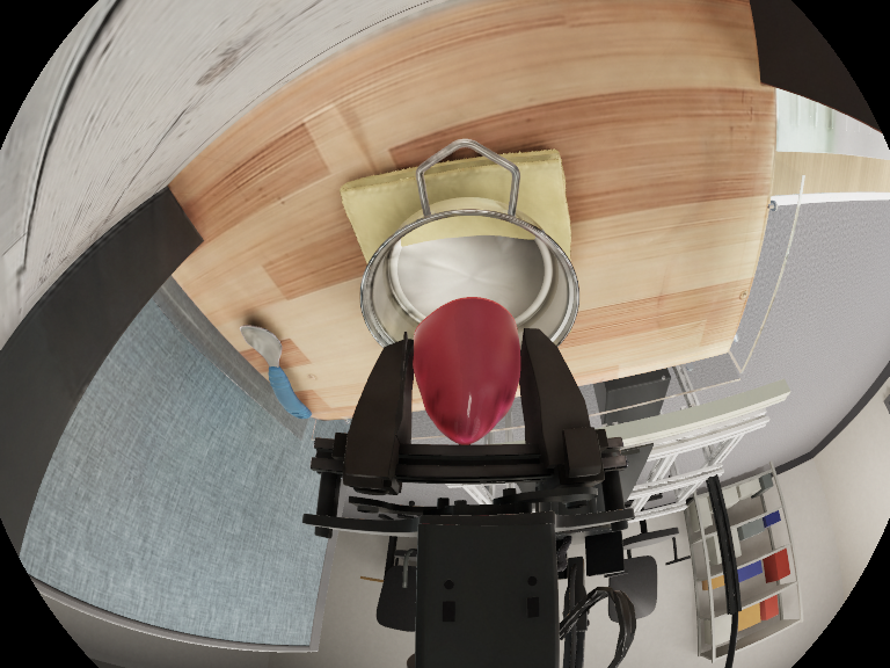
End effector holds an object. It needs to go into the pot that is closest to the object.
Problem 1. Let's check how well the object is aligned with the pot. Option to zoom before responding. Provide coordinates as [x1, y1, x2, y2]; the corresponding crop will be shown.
[190, 20, 700, 530]
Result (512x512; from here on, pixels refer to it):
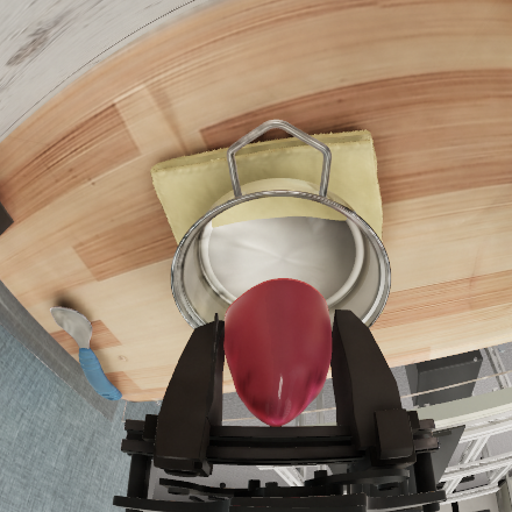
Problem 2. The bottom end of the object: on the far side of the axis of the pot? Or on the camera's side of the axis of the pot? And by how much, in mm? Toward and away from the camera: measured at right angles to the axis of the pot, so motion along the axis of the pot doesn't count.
Camera's side, 8 mm
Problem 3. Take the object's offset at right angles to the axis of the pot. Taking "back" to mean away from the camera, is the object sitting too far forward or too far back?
too far forward
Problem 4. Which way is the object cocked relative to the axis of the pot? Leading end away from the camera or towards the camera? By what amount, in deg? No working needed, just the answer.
Towards, 7.4 degrees
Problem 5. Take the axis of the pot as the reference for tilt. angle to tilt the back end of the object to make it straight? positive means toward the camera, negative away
+7.4°
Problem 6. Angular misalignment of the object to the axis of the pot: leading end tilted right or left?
Left
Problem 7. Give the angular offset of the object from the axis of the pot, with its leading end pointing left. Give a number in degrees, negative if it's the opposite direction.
3.4
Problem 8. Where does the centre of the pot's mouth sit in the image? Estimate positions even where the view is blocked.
(279, 295)
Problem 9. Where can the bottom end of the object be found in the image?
(278, 316)
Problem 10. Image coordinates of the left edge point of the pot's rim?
(172, 291)
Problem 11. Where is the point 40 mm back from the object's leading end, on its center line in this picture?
(281, 415)
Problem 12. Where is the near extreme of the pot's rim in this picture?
(282, 193)
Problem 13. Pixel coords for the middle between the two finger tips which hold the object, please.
(277, 334)
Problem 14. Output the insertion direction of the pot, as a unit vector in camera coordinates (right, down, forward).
[0.08, -0.71, 0.70]
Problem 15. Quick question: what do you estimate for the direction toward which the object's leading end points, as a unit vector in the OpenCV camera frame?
[0.01, -0.80, 0.60]
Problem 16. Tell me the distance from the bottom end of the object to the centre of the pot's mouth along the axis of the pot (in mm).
21 mm
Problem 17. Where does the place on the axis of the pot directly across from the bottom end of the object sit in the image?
(278, 329)
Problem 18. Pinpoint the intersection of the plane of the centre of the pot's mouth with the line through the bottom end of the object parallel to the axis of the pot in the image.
(279, 282)
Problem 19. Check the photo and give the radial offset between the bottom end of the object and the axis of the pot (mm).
8 mm
